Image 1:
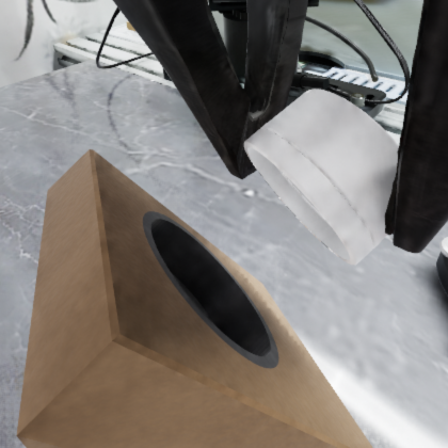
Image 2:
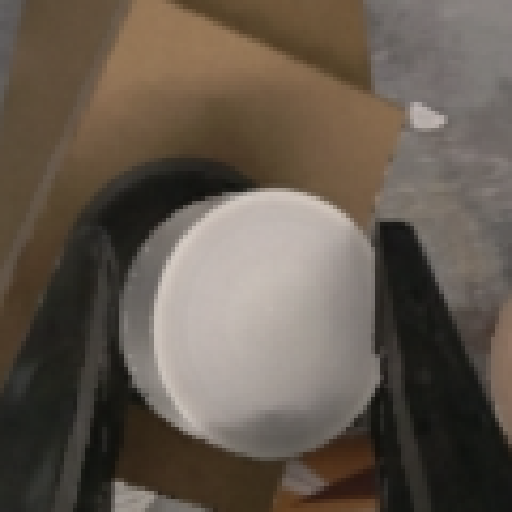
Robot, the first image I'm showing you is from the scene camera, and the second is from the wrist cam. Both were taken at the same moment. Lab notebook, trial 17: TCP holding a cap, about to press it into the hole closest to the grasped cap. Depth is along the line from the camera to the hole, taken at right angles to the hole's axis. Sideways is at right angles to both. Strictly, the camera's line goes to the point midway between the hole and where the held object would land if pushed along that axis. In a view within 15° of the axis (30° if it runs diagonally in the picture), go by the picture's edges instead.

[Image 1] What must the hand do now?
Tilt the cap's rear end 3.3° up in the image and 5.3° toward the camera, pivoting on its leading end. Shift the cap 2.1 mm away from the camera. Then guide it straight in.
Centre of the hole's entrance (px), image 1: [211, 280]
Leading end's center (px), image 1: [294, 202]
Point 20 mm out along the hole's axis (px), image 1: [280, 210]
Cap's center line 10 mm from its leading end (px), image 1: [331, 169]
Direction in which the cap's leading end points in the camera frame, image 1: [-0.76, 0.64, -0.09]
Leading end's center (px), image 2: [234, 313]
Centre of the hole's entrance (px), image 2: [181, 280]
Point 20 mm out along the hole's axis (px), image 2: [217, 298]
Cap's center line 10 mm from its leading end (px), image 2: [259, 316]
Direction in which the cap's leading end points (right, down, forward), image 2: [-0.37, 0.25, 0.90]
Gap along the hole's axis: 23.1 mm
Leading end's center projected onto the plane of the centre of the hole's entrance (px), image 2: [190, 291]
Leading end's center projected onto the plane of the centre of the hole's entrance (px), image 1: [211, 284]
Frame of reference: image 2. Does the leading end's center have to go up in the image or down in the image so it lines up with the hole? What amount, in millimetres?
0.8 mm up
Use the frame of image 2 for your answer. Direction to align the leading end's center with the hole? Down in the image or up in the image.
Up
